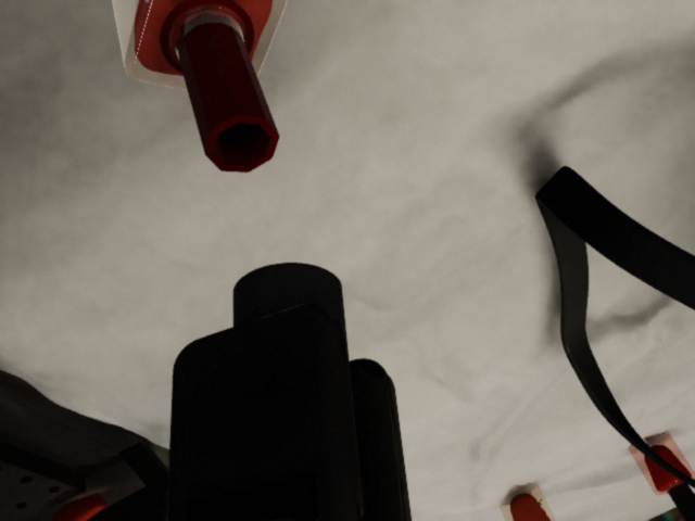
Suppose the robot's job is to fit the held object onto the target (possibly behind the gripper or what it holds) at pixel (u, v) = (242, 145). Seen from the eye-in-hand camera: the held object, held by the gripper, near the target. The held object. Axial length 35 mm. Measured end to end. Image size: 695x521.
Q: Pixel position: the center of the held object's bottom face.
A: [287, 290]
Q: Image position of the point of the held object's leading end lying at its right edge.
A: [341, 283]
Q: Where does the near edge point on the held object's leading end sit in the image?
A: [277, 262]
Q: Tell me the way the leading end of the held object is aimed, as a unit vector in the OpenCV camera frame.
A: [-0.09, -0.85, 0.53]
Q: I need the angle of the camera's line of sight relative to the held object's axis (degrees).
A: 60°
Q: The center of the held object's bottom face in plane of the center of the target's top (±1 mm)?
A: No
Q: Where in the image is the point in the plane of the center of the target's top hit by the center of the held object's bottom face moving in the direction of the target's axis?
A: [251, 179]
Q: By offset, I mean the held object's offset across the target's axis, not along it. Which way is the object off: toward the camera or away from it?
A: Away from the camera, 8 mm.
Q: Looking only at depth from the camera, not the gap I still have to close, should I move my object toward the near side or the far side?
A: Toward the near side.
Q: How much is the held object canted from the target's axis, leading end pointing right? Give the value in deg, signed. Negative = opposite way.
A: 13
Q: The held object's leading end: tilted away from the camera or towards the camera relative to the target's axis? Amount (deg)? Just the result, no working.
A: Towards, 5°
